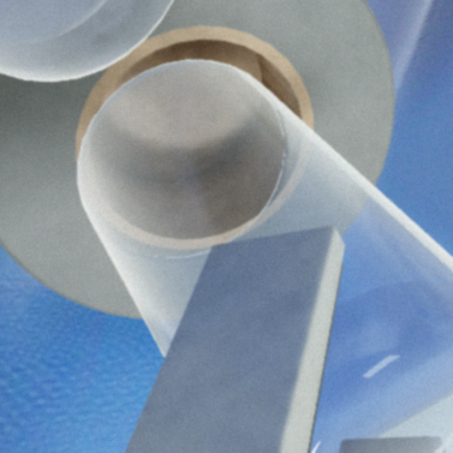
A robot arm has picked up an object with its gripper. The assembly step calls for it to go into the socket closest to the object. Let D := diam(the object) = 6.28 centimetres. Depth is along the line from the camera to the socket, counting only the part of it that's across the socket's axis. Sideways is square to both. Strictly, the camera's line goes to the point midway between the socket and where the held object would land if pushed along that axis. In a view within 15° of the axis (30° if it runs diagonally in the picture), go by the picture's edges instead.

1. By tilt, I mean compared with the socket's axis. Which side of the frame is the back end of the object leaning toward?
Right
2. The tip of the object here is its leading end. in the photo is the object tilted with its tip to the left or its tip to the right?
left
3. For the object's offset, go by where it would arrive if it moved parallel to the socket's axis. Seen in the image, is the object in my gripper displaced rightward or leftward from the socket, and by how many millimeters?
Leftward, 6.1 mm
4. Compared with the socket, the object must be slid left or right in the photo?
Right
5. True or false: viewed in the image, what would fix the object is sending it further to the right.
True
